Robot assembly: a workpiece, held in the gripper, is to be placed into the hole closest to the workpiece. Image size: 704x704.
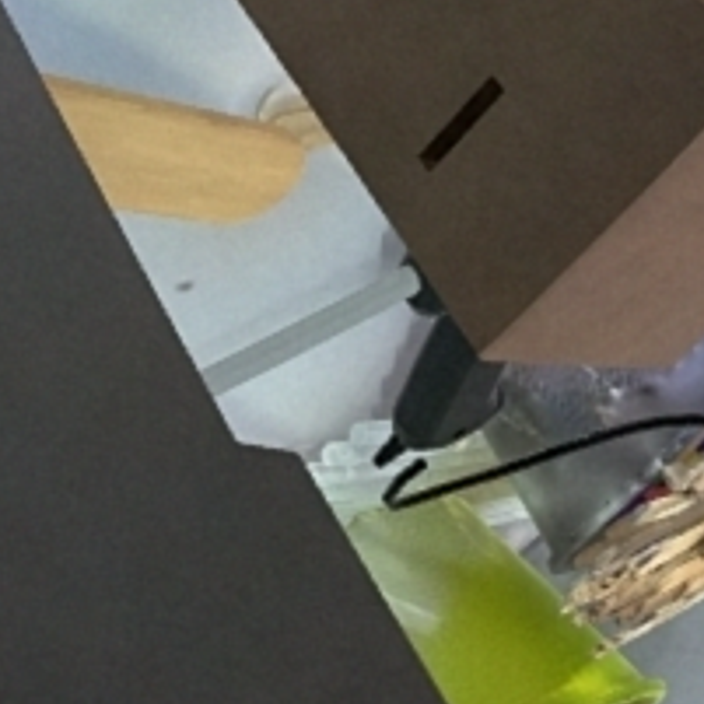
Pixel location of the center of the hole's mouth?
x=460, y=124
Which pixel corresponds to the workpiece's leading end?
x=289, y=182
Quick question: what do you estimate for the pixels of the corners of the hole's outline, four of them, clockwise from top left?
x=491, y=73, x=505, y=90, x=429, y=174, x=416, y=156
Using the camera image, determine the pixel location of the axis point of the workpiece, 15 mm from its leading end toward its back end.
x=175, y=163
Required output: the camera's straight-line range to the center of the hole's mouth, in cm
13.3 cm
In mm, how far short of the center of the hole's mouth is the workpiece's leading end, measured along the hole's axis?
15.8 mm
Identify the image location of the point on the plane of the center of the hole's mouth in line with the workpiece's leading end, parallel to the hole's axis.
x=391, y=204
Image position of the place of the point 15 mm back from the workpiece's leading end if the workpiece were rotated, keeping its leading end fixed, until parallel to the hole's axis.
x=172, y=158
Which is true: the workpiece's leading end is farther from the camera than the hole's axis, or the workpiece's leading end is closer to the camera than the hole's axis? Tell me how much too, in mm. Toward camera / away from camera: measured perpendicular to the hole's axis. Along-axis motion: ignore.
5.9 mm farther
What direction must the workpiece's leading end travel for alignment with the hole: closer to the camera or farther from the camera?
Closer
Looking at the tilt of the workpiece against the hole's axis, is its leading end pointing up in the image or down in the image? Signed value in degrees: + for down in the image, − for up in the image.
-1.4
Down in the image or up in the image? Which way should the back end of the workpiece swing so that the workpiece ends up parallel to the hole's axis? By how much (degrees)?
1.4° up
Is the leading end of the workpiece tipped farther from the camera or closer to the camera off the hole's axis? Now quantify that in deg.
1.6° farther
